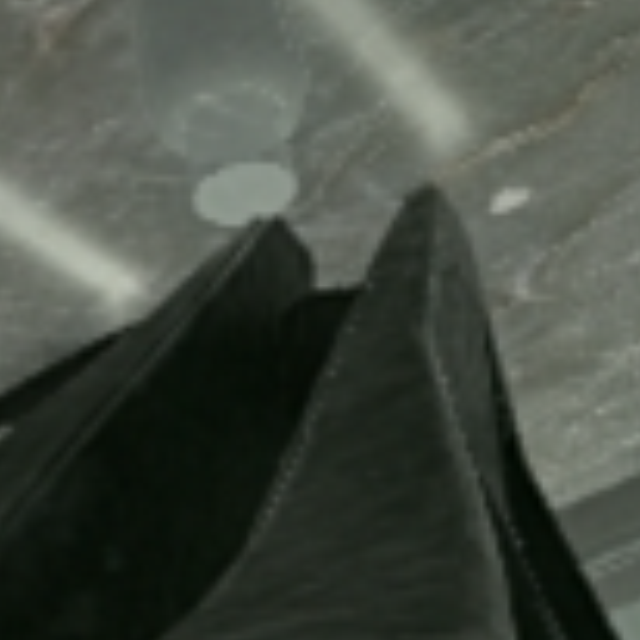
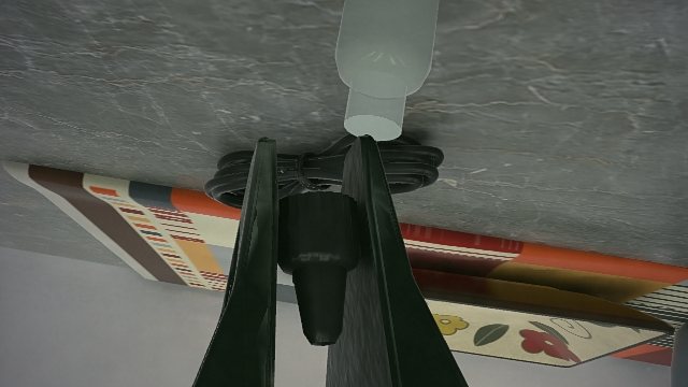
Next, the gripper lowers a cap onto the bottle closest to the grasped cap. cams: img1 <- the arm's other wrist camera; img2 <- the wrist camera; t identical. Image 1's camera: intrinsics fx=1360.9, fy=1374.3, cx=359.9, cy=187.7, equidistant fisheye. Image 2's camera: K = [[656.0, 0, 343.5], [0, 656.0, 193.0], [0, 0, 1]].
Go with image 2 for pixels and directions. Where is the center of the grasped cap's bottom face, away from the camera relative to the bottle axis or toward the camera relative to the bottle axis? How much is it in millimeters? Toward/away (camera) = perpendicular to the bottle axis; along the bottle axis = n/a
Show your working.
Image 2: leading end at [316, 205], bottle at [372, 128]
Image 1: leading end at [354, 313], bottle at [245, 194]
Let g be the gap along the axis, d the offset away from image 2's camera, and s the offset to the right in image 2
s ≈ -8.4 mm
In image 2 it looks 15.7 mm out along the axis: 0.9 g + 0.43 d + 0.01 s = 15.7
In image 1 it looks 14.3 mm out along the axis: 0.81 g - 0.52 d + 0.28 s = 14.3
Solving: g = 18.8 mm, d = -2.7 mm
Answer: Toward, 2.7 mm
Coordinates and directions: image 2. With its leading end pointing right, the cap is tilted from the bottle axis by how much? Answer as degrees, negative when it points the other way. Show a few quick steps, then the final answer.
Leading end at [316, 205]
20 mm back along its center line: [321, 312]
If it were straight, that would be at [297, 311]
The difference has a component of 23.8 px right
At about 5.66 px/mm, that's 23.8 / 5.66 = 4.2 mm
Its back end leans asin(4.2 / 20) = 12° that way, so its leading end points left
Answer: -12
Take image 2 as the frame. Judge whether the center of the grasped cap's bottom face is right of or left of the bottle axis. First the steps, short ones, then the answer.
Leading end at [316, 205], bottle at [372, 128]
Gap along the axis ≈ 18.9 mm
Pushed straight on, it lands at [332, 115]
Its miss has a component of 42.2 px left
Scale that way ≈ 5.03 px/mm
Offset = 42.2 / 5.03 = 8.4 mm
Answer: Left
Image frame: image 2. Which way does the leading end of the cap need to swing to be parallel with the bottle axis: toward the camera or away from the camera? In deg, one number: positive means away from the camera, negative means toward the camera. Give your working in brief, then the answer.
If it were straight, the cap would be seen about 72° from end-on
It's seen about 70° from end-on
Its back end leans 72 - 70 = 2° toward the camera, so its leading end points away from the camera
Answer: -2
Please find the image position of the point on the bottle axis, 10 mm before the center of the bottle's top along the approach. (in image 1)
[259, 268]
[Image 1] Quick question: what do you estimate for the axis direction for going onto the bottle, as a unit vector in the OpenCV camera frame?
[-0.21, -0.79, 0.58]
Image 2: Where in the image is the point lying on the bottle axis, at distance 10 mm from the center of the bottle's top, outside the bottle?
[365, 174]
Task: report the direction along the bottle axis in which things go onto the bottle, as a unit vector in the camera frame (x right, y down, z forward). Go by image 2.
[0.15, -0.93, 0.33]
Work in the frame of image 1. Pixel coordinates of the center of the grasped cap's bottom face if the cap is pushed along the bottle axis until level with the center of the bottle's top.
[319, 171]
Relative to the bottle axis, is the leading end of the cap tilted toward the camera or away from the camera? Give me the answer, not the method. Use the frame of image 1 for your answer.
Toward
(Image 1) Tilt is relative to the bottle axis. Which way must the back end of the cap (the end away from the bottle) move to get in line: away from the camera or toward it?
Toward it
